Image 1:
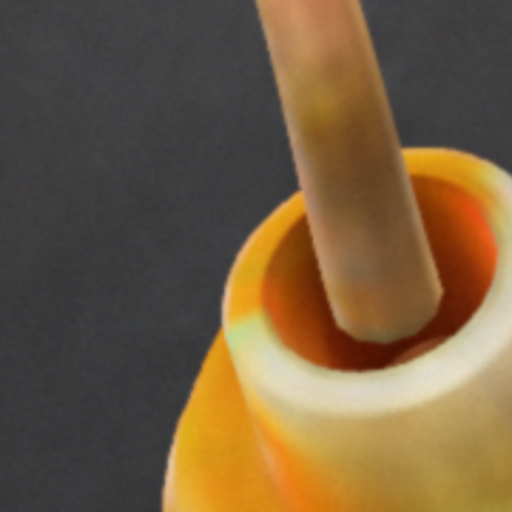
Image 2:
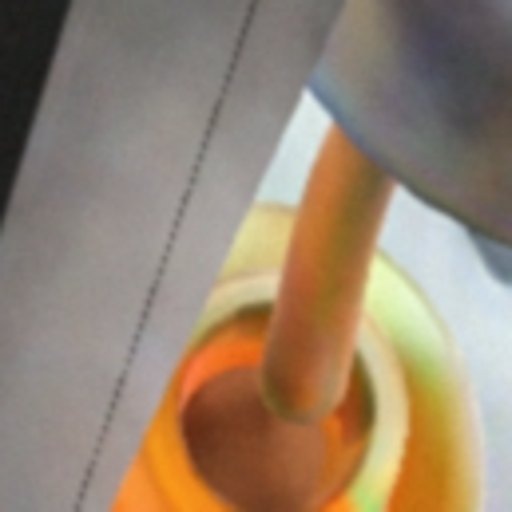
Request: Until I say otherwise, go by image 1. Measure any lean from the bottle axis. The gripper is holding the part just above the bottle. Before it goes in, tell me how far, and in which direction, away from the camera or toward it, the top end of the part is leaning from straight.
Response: 4 degrees, toward the camera

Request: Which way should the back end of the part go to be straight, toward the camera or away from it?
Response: Away from the camera, by 4°.

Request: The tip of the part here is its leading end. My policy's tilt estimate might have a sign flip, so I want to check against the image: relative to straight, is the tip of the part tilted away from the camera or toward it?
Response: The tip is tilted away from the camera.

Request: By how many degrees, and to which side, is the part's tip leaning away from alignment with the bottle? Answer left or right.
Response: 2 degrees, left

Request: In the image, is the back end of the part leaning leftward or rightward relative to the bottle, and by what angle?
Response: Rightward, 2°

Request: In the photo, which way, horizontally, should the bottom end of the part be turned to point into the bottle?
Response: Right

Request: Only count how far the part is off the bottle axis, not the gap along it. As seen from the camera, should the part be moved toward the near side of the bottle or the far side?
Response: far
